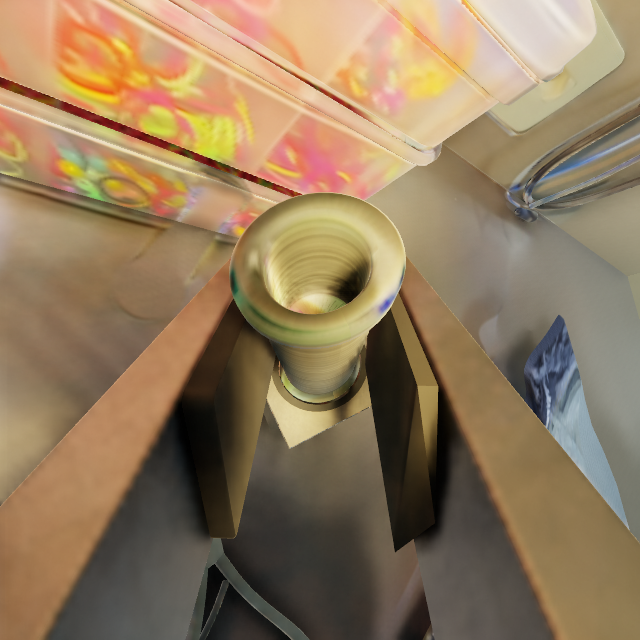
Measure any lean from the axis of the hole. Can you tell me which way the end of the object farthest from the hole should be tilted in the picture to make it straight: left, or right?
Right

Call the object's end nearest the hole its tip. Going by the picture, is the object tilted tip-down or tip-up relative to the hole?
tip-down

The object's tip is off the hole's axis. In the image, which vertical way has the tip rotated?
Down
